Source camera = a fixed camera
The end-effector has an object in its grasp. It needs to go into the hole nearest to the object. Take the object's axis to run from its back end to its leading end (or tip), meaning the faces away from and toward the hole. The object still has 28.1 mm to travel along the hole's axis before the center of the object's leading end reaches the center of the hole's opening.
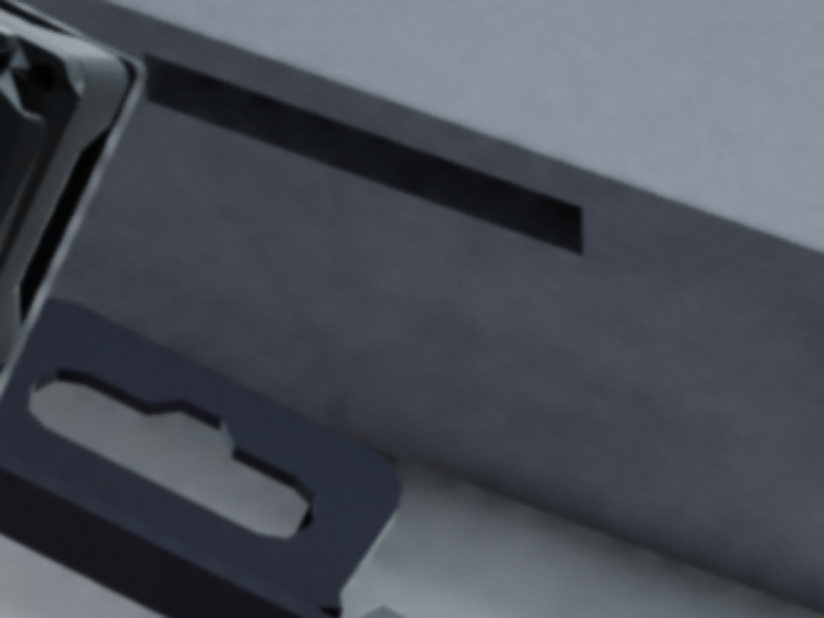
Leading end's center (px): (224, 382)
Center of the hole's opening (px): (361, 153)
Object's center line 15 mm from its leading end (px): (150, 486)
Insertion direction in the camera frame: [0.45, -0.71, 0.54]
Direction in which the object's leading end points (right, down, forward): [0.45, -0.63, 0.63]
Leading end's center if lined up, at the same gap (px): (226, 363)
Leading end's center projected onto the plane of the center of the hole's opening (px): (358, 172)
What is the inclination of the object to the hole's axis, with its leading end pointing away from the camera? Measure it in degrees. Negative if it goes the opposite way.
6
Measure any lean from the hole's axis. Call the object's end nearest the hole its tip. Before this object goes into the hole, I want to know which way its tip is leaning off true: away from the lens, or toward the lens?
Away from the lens
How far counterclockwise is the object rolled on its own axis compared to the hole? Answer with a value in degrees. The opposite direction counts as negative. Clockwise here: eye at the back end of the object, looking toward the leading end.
-10
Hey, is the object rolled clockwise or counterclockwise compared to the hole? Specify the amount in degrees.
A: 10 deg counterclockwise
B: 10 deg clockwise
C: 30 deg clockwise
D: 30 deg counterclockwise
B
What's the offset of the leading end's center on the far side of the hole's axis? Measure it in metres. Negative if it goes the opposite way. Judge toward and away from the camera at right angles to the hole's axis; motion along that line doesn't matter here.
0.003
